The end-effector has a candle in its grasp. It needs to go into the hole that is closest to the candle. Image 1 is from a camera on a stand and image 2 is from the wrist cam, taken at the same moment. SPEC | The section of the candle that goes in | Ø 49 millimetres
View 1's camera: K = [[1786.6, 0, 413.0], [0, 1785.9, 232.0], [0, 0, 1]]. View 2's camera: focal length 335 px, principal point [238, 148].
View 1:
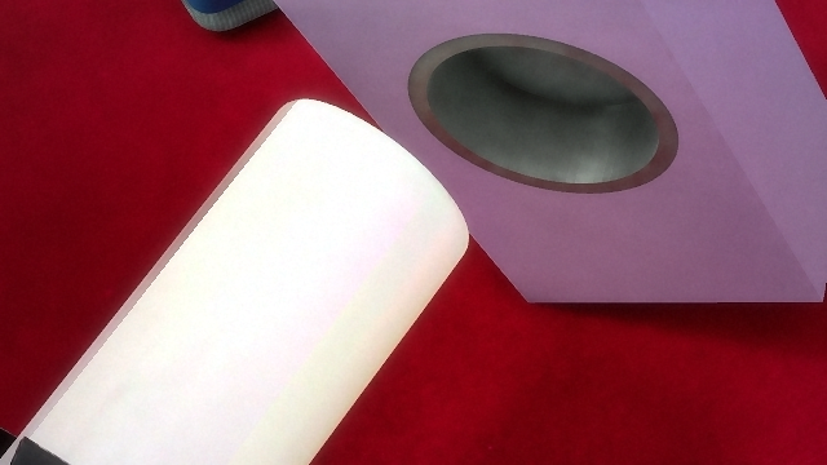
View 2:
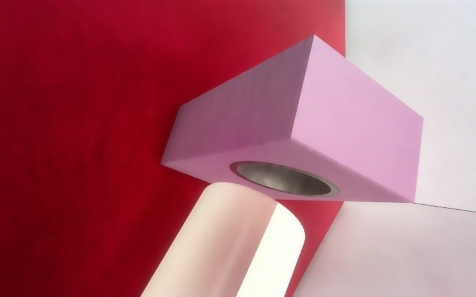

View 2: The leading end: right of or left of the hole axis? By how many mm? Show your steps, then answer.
Leading end at [253, 214], hole at [282, 180]
Gap along the axis ≈ 24.6 mm
Pushed straight in, it lands at [266, 162]
Its miss has a component of 20.0 px left
Scale that way ≈ 2.02 px/mm
Offset = 20.0 / 2.02 = 9.9 mm
Answer: left, 9.9 mm
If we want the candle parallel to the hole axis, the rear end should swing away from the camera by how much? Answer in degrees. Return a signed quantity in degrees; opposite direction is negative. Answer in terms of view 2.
16
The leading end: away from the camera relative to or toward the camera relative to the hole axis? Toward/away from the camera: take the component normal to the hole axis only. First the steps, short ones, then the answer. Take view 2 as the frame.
View 2: leading end at [253, 214], hole at [282, 180]
View 1: leading end at [376, 176], hole at [541, 118]
Let g be the gap along the axis, d the offset away from view 2's camera, and s the offset to the right in view 2
s ≈ -9.9 mm
In view 2 it looks 17.4 mm out along the axis: 0.97 g + 0.23 d + 0.01 s = 17.4
In view 1 it looks -30.0 mm across the axis (right is positive): 0.94 d + 0.33 s = -30.0
Solving: g = 24.8 mm, d = -28.4 mm
Answer: toward
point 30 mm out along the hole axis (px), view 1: [508, 236]
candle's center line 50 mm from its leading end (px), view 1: [233, 361]
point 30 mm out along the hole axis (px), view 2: [270, 236]
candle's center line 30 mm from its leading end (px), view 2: [222, 278]
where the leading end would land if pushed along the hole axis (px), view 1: [407, 80]
